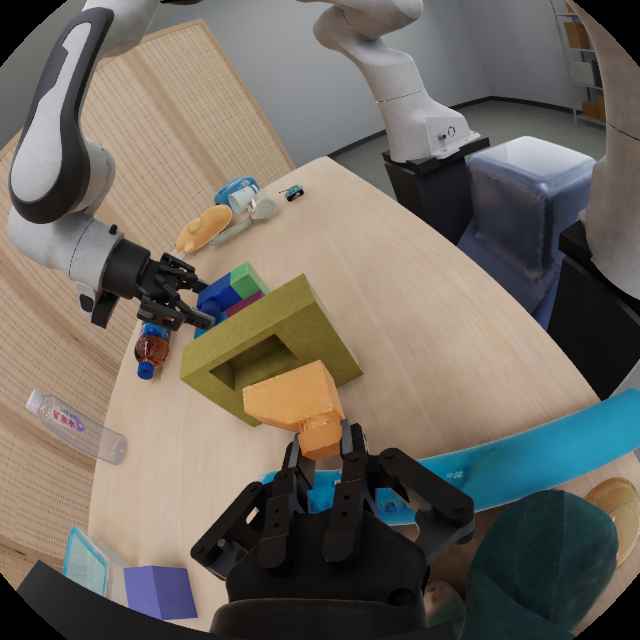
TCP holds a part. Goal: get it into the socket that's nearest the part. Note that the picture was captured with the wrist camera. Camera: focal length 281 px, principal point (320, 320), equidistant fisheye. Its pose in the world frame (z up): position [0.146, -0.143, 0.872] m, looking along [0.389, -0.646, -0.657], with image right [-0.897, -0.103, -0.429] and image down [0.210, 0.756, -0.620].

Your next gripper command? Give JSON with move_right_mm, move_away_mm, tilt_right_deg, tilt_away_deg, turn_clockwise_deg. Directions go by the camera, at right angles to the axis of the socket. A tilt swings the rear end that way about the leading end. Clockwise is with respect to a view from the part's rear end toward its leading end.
{"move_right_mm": -24.6, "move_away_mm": 3.7, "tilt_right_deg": 1, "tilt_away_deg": -8, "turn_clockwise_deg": -6}
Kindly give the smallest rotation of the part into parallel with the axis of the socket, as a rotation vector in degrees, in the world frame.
[6, 3, 4]
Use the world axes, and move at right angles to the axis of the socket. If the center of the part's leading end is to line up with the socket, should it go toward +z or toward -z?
+z
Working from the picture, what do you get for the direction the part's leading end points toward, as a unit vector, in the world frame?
[0.31, -0.94, 0.12]
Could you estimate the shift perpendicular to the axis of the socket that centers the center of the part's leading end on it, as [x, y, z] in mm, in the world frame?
[21.7, 9.0, 8.1]
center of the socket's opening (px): (252, 365)
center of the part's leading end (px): (288, 383)
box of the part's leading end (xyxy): [241, 358, 333, 403]
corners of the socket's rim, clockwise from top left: (208, 371), (274, 333), (298, 359), (235, 391)
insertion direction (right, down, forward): [-0.25, -0.62, 0.75]
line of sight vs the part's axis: 60°
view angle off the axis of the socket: 48°
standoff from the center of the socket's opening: 26.6 mm
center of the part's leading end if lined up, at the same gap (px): (256, 391)
